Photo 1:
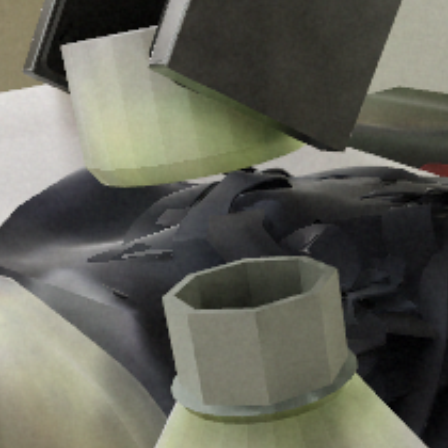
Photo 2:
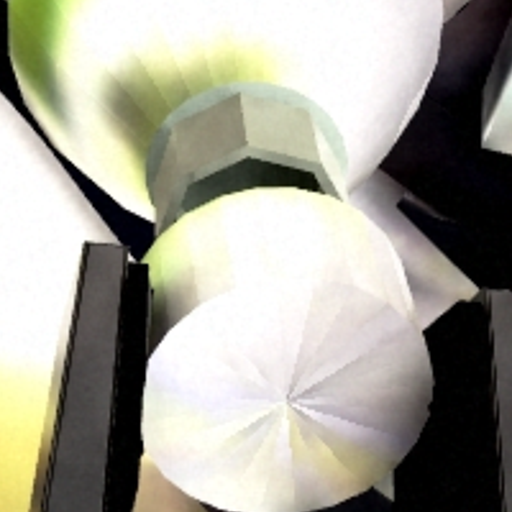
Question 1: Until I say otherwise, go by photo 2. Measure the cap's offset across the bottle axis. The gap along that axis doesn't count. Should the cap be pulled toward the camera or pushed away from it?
pushed
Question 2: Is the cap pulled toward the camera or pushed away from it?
pulled
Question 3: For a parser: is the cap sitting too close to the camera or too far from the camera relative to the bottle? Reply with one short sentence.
It is too close to the camera.
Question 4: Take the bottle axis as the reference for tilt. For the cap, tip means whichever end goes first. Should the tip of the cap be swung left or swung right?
It should be swung right.
